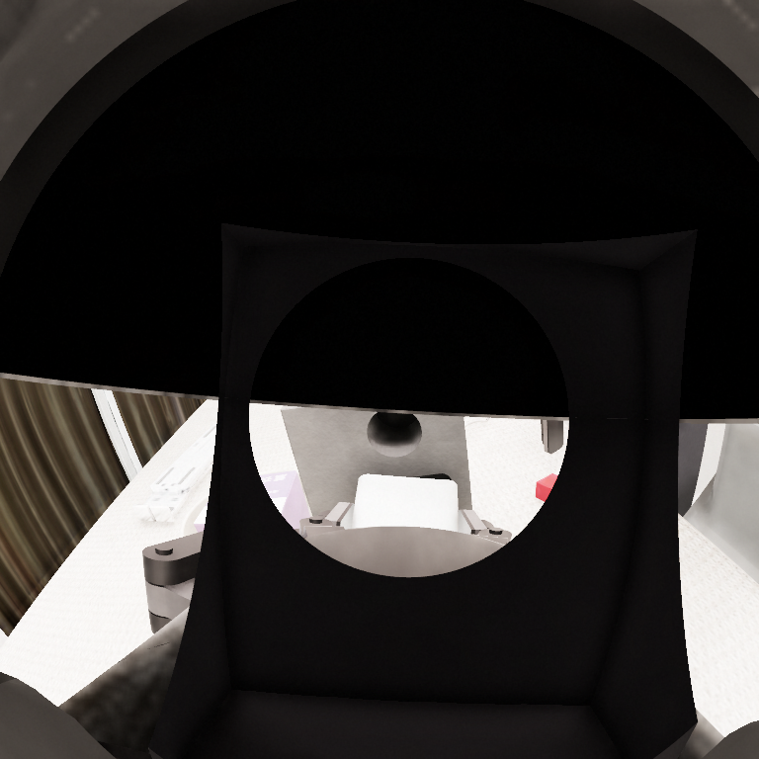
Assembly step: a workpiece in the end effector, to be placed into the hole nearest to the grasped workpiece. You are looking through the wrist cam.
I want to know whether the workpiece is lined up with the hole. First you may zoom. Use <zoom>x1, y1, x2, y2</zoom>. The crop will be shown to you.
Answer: <zoom>340, 410, 520, 590</zoom>
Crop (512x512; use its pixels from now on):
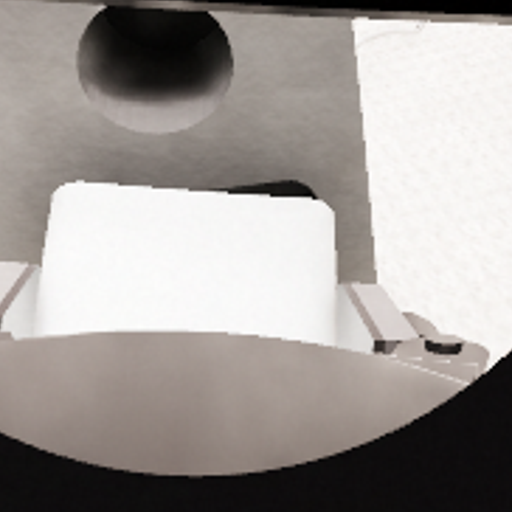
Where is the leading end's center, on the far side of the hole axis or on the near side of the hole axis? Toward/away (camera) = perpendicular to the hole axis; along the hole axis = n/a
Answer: Near side
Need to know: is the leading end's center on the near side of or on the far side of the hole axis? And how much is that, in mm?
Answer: Near side, 9.6 mm
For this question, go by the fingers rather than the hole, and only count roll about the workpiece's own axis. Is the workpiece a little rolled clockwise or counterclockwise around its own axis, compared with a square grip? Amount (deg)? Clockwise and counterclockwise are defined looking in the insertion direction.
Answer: Clockwise, 1.5°
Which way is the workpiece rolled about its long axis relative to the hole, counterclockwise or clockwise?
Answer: Clockwise
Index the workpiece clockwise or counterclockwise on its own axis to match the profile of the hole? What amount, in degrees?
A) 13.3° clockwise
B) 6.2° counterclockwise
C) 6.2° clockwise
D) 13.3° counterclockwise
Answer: D
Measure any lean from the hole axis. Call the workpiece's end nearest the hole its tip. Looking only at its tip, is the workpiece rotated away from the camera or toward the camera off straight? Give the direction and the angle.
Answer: Toward the camera, 23.7°
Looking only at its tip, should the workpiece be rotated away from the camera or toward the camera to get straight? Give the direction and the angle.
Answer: Away from the camera, 23.7°
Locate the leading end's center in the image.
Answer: (190, 230)
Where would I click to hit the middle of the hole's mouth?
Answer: (189, 253)
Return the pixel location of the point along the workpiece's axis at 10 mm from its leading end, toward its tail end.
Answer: (187, 278)
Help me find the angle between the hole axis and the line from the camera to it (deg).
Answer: 35.3°
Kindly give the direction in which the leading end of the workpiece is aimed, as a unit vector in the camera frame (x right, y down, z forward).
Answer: [0.10, -0.66, 0.75]
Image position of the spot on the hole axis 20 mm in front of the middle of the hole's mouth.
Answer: (186, 319)
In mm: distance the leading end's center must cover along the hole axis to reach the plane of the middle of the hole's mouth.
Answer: 6.2 mm
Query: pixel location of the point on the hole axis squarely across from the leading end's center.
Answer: (188, 272)
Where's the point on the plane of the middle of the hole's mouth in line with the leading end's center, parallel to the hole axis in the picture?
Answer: (191, 211)
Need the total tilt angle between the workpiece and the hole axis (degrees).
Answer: 23.7°
